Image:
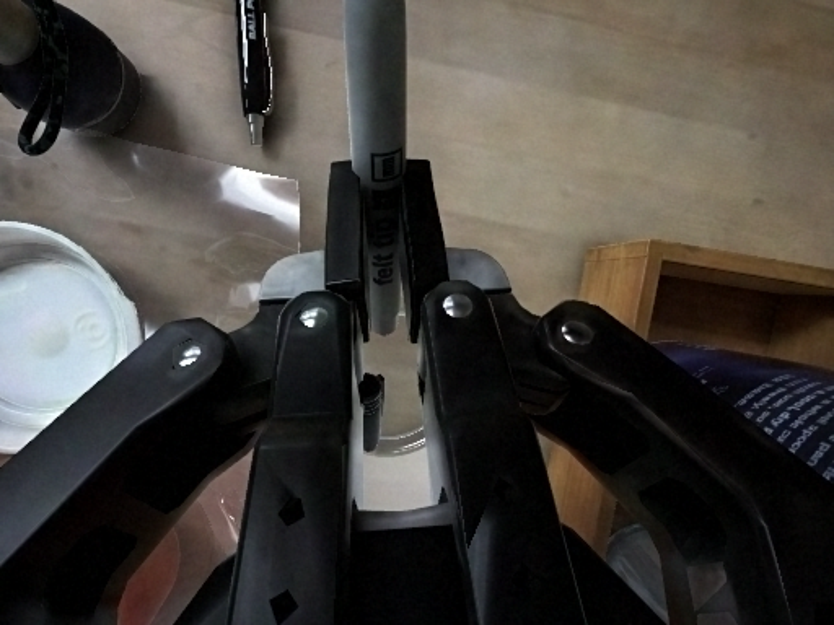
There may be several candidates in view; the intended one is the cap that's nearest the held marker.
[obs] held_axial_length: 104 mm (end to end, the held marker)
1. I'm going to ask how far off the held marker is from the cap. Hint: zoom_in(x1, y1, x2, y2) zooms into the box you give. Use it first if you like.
zoom_in(280, 230, 450, 400)
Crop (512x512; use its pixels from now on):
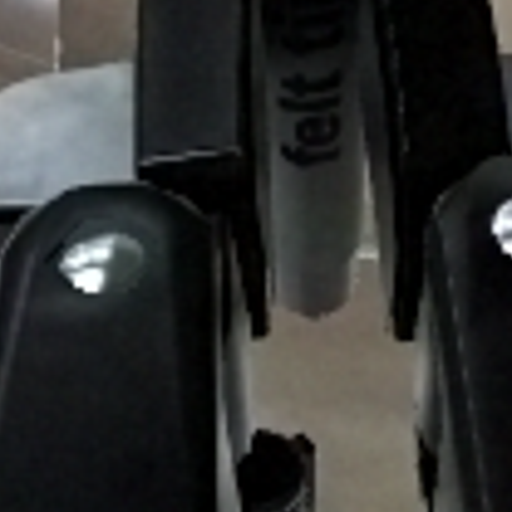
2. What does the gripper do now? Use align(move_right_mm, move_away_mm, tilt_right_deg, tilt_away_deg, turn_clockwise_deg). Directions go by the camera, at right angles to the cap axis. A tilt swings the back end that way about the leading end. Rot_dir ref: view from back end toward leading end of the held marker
align(-7.6, -1.4, 1, 7, 0)
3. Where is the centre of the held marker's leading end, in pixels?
(314, 316)
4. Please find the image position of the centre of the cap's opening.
(256, 467)
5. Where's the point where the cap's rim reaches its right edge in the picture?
(299, 465)
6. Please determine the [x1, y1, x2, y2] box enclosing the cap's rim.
[214, 432, 299, 504]
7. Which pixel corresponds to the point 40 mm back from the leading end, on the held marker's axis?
(307, 76)
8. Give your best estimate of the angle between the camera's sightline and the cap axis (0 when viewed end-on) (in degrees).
33°
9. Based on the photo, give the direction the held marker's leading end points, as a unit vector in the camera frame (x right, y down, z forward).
[-0.04, 0.58, 0.81]
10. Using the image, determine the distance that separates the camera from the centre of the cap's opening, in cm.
17.4 cm
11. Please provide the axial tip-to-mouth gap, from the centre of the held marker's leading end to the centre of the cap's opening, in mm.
28.4 mm
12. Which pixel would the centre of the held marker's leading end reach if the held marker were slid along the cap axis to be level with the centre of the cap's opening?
(316, 454)
